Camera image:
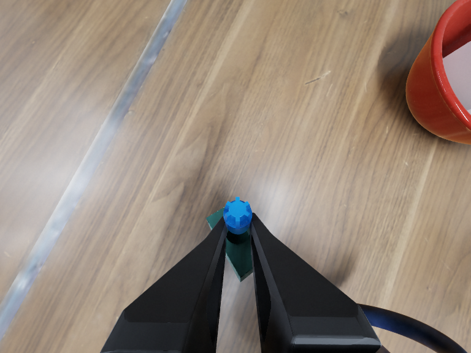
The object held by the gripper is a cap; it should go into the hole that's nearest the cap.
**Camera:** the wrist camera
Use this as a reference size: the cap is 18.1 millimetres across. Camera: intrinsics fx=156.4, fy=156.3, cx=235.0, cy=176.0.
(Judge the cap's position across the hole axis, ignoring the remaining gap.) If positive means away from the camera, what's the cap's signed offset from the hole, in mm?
+3 mm
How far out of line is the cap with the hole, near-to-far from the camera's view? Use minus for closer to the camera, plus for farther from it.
+3 mm
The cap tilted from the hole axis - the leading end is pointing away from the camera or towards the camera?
away
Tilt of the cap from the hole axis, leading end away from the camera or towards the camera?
away
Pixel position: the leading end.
[237, 221]
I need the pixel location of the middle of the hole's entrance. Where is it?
[237, 231]
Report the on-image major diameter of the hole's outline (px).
25
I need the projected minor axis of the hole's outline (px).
25
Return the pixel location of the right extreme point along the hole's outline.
[249, 230]
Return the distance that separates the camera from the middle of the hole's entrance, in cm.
13.1 cm
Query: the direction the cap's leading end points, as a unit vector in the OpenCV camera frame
[0.02, 0.52, 0.86]
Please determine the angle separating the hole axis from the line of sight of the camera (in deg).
18
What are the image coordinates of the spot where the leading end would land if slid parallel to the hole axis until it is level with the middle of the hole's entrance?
[238, 228]
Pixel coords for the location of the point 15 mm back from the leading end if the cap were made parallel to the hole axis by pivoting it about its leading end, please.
[237, 213]
